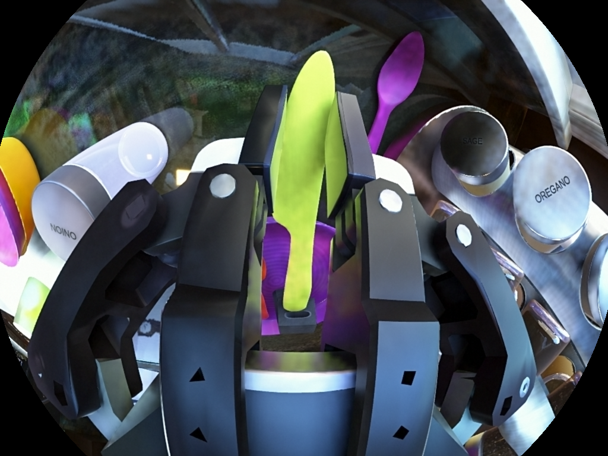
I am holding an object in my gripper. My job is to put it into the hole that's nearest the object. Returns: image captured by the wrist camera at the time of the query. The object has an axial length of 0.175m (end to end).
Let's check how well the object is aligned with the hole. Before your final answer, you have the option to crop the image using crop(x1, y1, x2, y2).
crop(250, 240, 350, 340)
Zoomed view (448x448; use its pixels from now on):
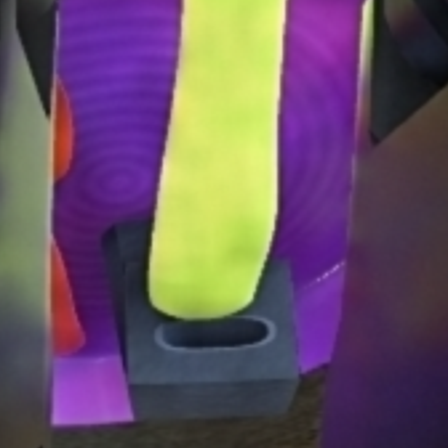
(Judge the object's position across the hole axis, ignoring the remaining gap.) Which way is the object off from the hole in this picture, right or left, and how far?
Left, 3.1 mm
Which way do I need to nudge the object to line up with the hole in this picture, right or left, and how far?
Right, 3.1 mm
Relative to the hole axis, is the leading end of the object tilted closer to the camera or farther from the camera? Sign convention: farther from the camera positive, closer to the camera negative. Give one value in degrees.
-6
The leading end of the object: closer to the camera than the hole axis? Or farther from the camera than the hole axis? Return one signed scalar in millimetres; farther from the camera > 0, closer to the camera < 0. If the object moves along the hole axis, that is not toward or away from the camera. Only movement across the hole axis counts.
+0.4
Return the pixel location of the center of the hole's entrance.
x=215, y=333
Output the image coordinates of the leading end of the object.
x=201, y=313
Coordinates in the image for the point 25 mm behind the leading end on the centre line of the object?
x=207, y=252
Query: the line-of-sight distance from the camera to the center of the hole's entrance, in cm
19.7 cm
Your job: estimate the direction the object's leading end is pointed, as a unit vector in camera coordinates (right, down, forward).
[-0.08, 0.72, 0.69]
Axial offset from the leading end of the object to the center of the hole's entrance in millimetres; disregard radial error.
10.2 mm
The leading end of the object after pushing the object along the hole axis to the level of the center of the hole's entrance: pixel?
x=200, y=330
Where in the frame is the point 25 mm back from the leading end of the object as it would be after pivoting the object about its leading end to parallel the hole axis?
x=204, y=265
